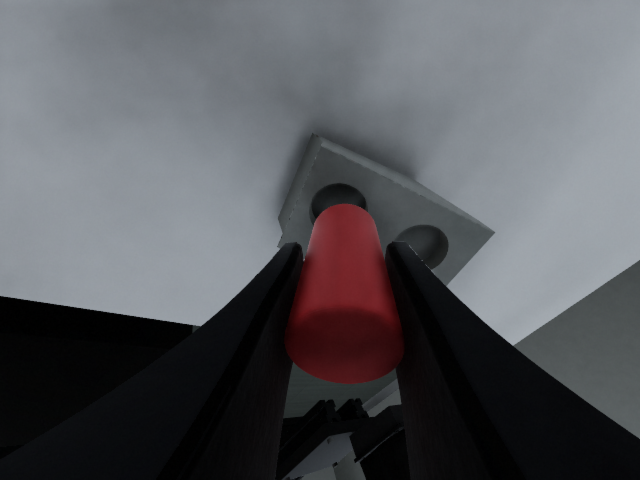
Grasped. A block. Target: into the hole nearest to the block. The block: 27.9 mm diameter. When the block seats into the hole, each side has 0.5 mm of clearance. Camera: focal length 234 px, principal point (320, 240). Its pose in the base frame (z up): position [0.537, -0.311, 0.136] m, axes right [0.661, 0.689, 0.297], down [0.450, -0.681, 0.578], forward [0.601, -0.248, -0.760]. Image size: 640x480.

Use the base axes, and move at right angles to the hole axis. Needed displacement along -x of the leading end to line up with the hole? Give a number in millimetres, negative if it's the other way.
5
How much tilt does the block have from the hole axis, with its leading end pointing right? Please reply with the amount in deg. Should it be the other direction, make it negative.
1
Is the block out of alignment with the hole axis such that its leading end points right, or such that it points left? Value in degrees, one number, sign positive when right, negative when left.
1
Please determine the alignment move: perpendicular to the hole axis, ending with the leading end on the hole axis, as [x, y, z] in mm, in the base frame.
[-4.6, 0.9, -1.8]
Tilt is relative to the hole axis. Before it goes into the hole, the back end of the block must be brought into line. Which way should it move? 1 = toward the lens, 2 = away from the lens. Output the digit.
1
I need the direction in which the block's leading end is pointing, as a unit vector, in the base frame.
[0.37, 0.18, -0.91]
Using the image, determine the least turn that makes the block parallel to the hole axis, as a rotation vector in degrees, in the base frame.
[-2, -1, -1]
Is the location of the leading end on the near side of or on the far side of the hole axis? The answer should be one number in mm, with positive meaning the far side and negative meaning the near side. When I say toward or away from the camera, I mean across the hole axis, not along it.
4
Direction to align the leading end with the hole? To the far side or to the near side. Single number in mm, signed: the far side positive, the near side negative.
-4
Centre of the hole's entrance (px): (338, 212)
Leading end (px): (344, 232)
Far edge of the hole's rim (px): (338, 239)
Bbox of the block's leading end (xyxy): [313, 203, 376, 259]
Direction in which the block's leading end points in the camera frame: [0.10, -0.48, 0.87]
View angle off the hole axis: 20°
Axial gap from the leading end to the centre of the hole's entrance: 15 mm
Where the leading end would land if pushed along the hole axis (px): (343, 220)
